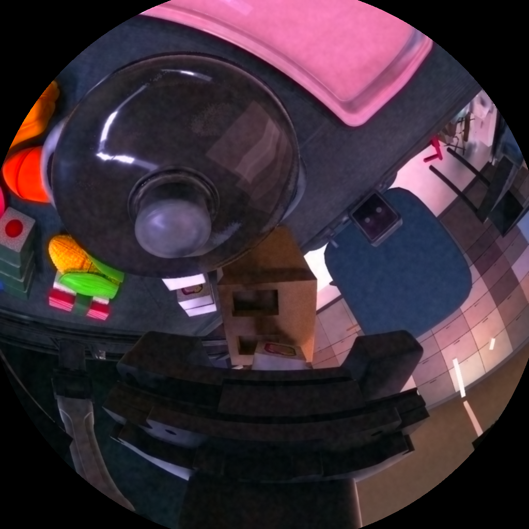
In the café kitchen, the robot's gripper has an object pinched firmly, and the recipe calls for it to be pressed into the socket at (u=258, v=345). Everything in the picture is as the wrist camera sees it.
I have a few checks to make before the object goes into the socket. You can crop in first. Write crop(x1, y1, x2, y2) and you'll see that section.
crop(210, 290, 370, 450)
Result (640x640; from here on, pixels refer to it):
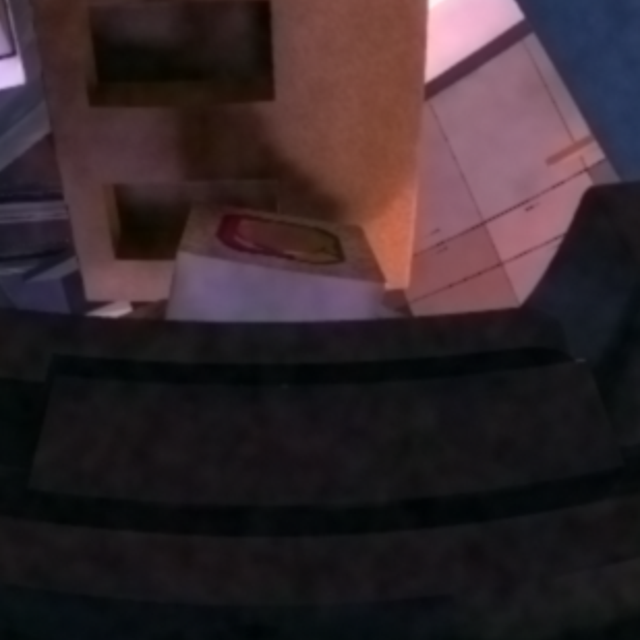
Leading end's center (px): (269, 258)
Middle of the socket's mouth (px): (192, 222)
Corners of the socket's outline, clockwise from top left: (101, 182), (277, 177), (280, 257), (114, 260)
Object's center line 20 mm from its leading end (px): (270, 290)
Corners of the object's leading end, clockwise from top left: (194, 199), (361, 226), (341, 312), (177, 286)
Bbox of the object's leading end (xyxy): [177, 199, 361, 312]
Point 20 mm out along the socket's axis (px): (188, 281)
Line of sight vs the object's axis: 19 degrees
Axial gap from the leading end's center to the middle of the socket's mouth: 8.7 mm
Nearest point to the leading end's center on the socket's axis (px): (190, 246)
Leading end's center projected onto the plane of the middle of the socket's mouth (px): (268, 233)
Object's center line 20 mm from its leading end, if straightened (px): (272, 322)
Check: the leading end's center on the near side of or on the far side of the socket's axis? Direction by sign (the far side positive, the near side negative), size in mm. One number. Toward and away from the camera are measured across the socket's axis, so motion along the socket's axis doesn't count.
+3.2
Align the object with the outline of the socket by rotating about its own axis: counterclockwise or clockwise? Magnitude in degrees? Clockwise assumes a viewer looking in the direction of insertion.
13 degrees counterclockwise
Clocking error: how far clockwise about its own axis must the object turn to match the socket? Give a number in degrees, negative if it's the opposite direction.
-13
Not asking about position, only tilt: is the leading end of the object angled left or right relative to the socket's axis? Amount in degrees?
2 degrees right
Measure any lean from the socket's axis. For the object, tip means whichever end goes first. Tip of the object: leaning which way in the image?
Right
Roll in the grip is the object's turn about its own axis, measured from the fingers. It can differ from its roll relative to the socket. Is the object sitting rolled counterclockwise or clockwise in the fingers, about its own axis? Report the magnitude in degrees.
10 degrees clockwise
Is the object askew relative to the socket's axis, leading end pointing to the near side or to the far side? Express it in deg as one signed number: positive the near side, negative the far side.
-23
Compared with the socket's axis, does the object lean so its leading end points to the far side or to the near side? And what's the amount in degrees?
23 degrees to the far side
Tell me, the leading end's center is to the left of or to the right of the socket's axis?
Right
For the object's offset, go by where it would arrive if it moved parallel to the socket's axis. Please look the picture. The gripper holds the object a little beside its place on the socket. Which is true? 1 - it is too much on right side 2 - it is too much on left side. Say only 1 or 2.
1
